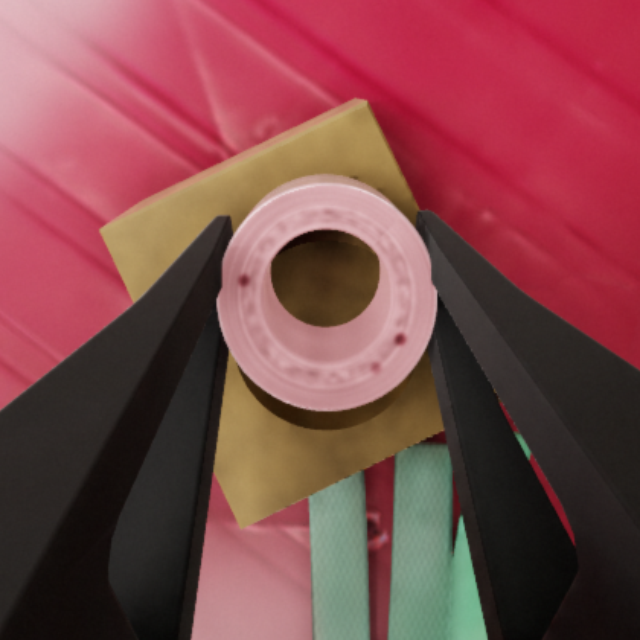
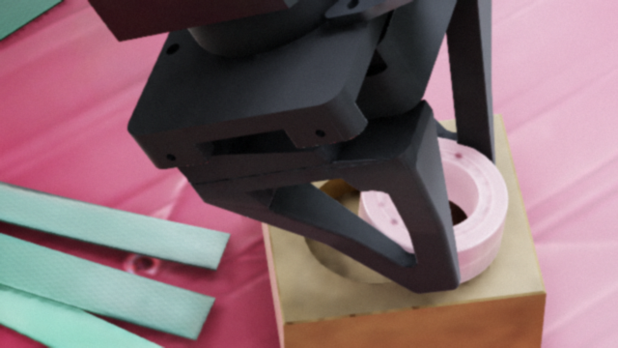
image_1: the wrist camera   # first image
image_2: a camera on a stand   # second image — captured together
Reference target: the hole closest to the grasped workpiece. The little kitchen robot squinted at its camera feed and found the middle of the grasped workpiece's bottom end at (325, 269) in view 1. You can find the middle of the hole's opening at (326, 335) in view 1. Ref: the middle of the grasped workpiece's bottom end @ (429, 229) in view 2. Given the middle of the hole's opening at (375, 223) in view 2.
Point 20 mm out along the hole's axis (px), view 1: (331, 389)
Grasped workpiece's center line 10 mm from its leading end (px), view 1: (326, 284)
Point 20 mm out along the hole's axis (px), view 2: (376, 180)
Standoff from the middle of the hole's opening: 2.9 mm
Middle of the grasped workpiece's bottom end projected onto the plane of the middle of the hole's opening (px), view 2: (429, 235)
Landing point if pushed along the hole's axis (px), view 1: (324, 264)
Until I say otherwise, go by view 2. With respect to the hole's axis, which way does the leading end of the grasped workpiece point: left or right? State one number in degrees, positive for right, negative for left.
-4
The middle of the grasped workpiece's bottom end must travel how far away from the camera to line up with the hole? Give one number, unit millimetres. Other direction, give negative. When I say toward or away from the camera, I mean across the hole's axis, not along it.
3.8
